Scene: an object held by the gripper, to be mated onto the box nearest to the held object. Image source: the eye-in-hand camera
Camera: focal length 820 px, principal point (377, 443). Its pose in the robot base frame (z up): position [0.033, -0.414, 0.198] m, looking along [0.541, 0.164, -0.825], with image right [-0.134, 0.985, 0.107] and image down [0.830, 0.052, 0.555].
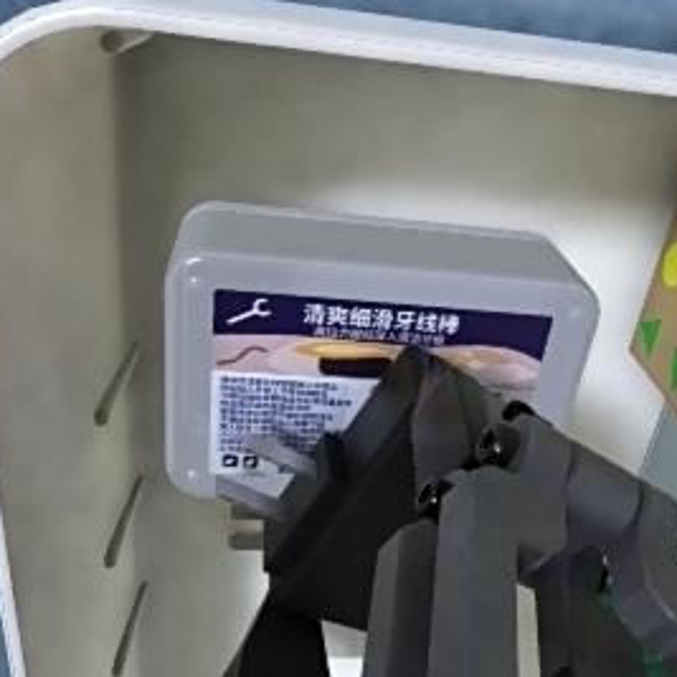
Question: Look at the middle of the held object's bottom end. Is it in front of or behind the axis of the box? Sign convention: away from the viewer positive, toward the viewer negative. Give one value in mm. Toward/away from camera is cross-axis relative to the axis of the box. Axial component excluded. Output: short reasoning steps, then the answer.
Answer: Leading end at (391, 470), box at (377, 399)
Gap along the axis ≈ 2.3 mm
Pushed straight on, it lands at (390, 464)
Its miss has a component of 66.4 px away from the viewer
Scale that way ≈ 3.71 px/mm
Offset = 66.4 / 3.71 = 17.9 mm
Answer: 17.9

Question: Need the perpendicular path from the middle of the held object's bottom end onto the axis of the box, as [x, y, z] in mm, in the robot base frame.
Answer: [-17.1, -5.2, 0.0]

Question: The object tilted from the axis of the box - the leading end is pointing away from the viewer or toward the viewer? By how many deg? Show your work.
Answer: If it were straight, the object would be seen about 36° from end-on
It's seen about 37° from end-on
Its back end leans 37 - 36 = 1° away from the viewer, so its leading end points toward the viewer
Answer: 1° toward

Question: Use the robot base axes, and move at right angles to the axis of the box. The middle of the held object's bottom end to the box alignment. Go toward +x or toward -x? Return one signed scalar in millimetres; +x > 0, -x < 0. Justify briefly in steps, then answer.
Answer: Move to the right ≈ 0.3 mm, along [-0.31, 0.95, 0.00]
Move away from the viewer ≈ -17.9 mm, along [0.95, 0.31, 0.00]
x: 0.3 × -0.31 + -17.9 × 0.95 = -17.1 mm
Answer: -17.1

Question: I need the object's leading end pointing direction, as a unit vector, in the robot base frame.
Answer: [-0.01, -0.01, -1.00]

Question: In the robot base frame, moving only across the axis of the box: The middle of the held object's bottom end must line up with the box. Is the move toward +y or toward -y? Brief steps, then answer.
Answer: Move to the right ≈ 0.3 mm, along [-0.31, 0.95, 0.00]
Move away from the viewer ≈ -17.9 mm, along [0.95, 0.31, 0.00]
y: 0.3 × 0.95 + -17.9 × 0.31 = -5.3 mm
Answer: -y
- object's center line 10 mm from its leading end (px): (397, 497)
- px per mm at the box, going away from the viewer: 3.9
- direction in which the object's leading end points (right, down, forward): [-0.12, -0.56, 0.82]
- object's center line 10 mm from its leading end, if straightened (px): (397, 496)
